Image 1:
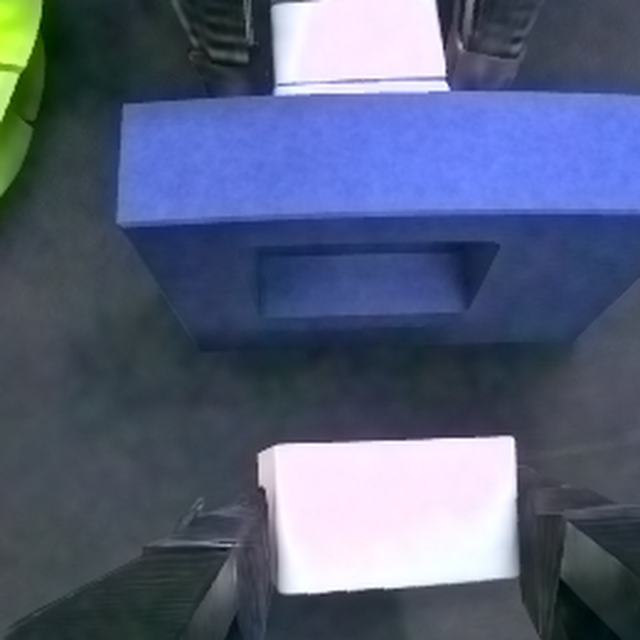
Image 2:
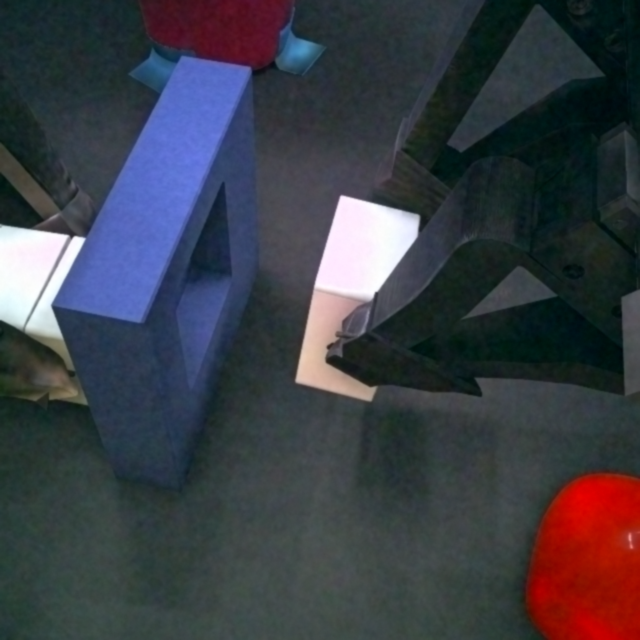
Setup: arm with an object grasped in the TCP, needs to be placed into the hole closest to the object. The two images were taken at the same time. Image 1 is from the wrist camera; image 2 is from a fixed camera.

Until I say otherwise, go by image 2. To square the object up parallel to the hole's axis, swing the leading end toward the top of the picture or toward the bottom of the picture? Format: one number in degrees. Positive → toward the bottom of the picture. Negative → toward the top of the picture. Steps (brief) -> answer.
Leading end at (317, 288)
10 mm back along its center line: (355, 297)
If it were straight, that would be at (355, 295)
The difference has a component of 1.9 px toward the bottom of the picture
At about 3.87 px/mm, that's 1.9 / 3.87 = 0.5 mm
Its back end leans asin(0.5 / 10) = 3° that way, so its leading end points toward the top of the picture
Final answer: +3
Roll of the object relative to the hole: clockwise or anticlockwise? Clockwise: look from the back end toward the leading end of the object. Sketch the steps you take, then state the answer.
Across its leading end, its midline runs from (307, 337) to (328, 233)
Matched to the hole, that would run from (309, 329) to (326, 241)
So it's rolled about 8° clockwise
Final answer: Clockwise
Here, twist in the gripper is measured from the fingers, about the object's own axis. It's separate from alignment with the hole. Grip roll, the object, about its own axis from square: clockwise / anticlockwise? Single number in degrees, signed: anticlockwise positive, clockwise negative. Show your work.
Across its leading end, its midline runs from (307, 337) to (328, 233)
Square in the fingers, that would run from (309, 329) to (326, 241)
So it's rolled about 9° clockwise
Final answer: -9
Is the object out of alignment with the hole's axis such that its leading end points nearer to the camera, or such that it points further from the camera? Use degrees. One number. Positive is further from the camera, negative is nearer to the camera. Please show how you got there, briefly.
If it were straight, the object would be seen about 84° from end-on
It's seen about 88° from end-on
Its back end leans 88 - 84 = 4° further from the camera, so its leading end points nearer to the camera
Final answer: -4
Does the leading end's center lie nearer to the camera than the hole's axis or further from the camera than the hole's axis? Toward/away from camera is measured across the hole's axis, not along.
Nearer
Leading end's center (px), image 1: (375, 445)
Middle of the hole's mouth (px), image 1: (366, 283)
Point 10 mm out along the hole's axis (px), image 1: (369, 337)
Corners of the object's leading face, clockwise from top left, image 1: (256, 452), (273, 444), (520, 435), (452, 445)
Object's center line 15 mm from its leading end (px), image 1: (379, 536)
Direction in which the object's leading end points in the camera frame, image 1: [-0.04, -1.00, 0.09]
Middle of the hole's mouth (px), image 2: (206, 287)
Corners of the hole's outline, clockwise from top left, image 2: (224, 175), (232, 279), (190, 395), (173, 298)
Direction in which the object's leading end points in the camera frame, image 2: [-0.97, -0.24, 0.02]
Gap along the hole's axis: 30.5 mm
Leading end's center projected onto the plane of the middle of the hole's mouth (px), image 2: (204, 267)
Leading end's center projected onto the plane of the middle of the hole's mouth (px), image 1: (368, 268)
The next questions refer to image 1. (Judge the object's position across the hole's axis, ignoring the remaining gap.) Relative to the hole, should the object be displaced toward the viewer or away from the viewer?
Away from the viewer
